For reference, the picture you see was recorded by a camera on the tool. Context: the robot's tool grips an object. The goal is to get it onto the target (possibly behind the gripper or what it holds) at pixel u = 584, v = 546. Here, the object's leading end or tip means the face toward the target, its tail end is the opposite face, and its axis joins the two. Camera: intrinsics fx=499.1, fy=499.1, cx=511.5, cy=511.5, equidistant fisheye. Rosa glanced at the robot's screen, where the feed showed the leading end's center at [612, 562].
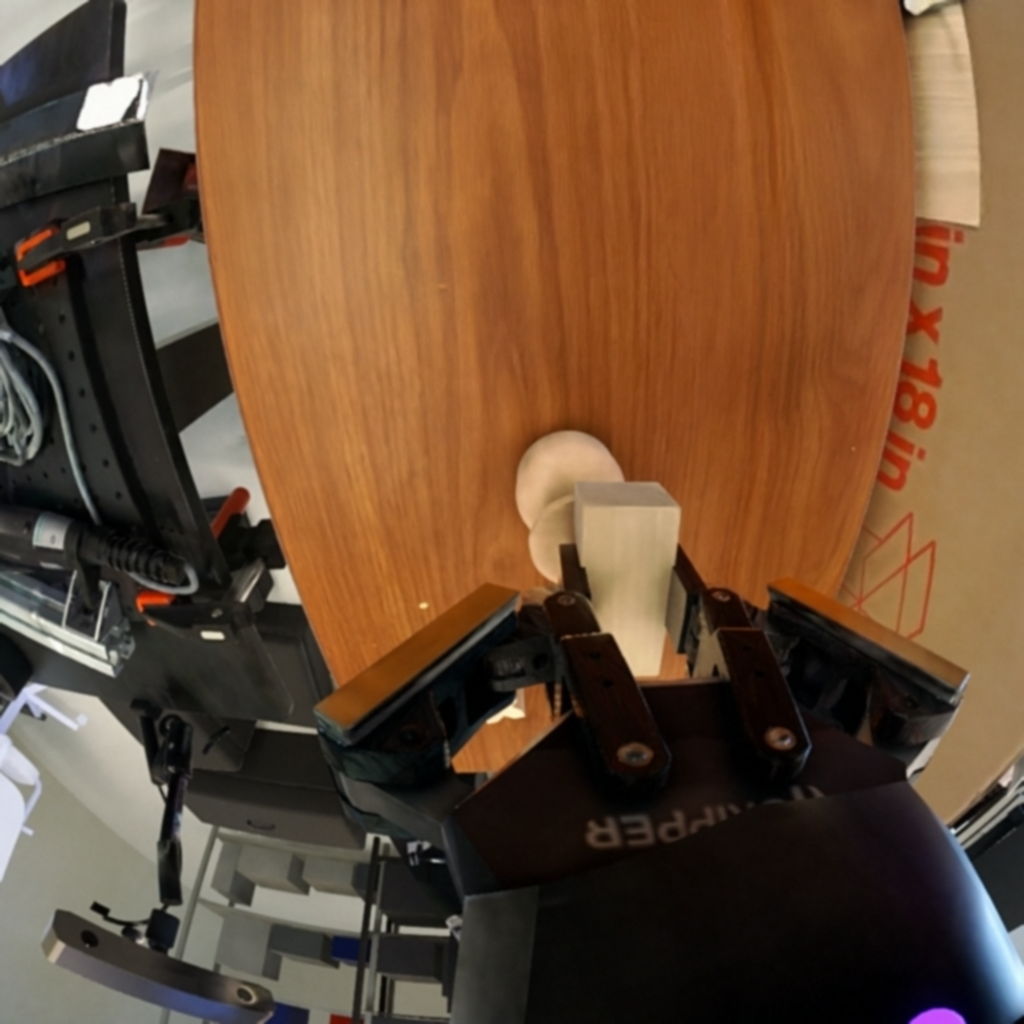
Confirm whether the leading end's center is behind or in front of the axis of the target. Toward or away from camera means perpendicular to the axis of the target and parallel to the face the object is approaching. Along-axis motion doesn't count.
behind
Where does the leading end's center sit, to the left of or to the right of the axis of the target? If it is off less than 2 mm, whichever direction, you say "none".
right
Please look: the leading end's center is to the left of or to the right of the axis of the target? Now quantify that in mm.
8.2 mm right
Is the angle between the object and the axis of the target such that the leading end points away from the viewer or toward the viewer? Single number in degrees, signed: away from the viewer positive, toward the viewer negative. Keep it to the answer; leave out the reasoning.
13
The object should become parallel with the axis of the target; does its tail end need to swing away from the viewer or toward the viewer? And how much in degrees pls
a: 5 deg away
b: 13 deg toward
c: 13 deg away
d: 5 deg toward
c
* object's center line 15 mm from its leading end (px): [618, 580]
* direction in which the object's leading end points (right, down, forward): [0.05, -0.32, 0.95]
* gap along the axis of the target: 7.9 mm
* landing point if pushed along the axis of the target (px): [608, 549]
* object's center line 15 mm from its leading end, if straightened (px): [620, 588]
